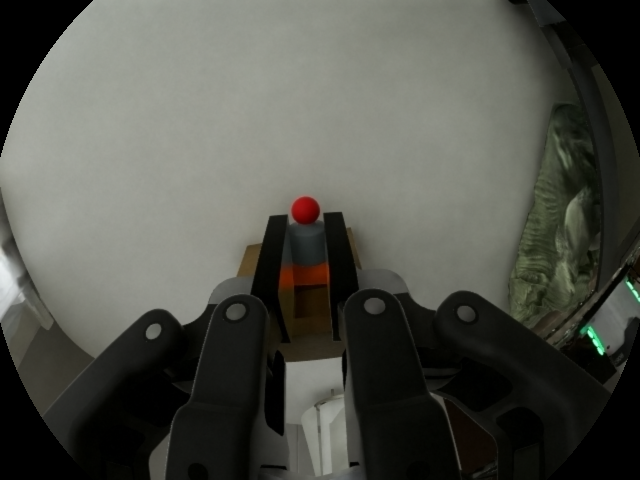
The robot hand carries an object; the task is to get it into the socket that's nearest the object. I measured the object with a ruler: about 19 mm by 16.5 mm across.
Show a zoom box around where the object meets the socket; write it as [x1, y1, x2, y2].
[210, 170, 390, 350]
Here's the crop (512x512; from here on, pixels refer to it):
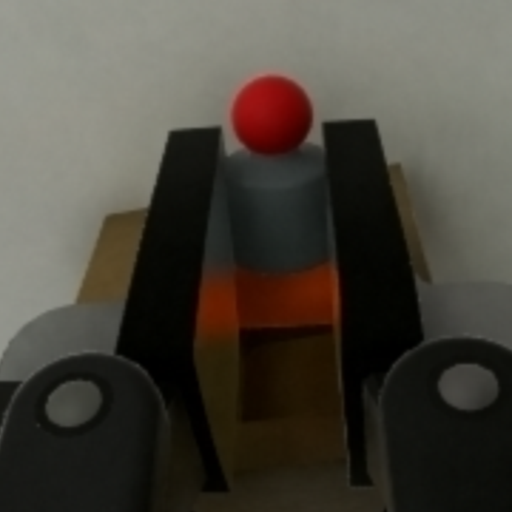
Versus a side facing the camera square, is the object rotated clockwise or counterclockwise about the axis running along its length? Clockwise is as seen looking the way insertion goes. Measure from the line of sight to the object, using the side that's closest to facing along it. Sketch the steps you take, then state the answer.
Across its leading end, its midline runs from (232, 294) to (343, 288)
Square to the camera, that would run from (232, 297) to (342, 286)
So it's rolled about 4° clockwise
So: clockwise
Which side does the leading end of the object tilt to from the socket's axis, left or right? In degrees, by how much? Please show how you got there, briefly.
Leading end at (287, 291)
30 mm back along its center line: (267, 83)
If it were straight, that would be at (233, 99)
The difference has a component of 38.0 px right
At about 8.67 px/mm, that's 38.0 / 8.67 = 4.4 mm
Its rear end leans asin(4.4 / 30) = 8° that way, so its leading end points left
So: left, 8°
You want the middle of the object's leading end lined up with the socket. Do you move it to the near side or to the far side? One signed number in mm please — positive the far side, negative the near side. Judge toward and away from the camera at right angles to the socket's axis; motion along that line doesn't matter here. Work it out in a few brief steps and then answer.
Leading end at (287, 291), socket at (298, 343)
Gap along the axis ≈ 5.3 mm
Pushed straight in, it lands at (295, 317)
Its miss has a component of 25.4 px to the far side
Scale that way ≈ 4.99 px/mm
Offset = 25.4 / 4.99 = 5.1 mm
So: -5.1
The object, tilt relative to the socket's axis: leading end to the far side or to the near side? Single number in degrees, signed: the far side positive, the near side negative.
-5
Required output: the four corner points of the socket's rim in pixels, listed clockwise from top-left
(226, 294), (368, 271), (388, 402), (214, 425)
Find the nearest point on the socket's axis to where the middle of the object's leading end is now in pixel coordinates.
(290, 317)
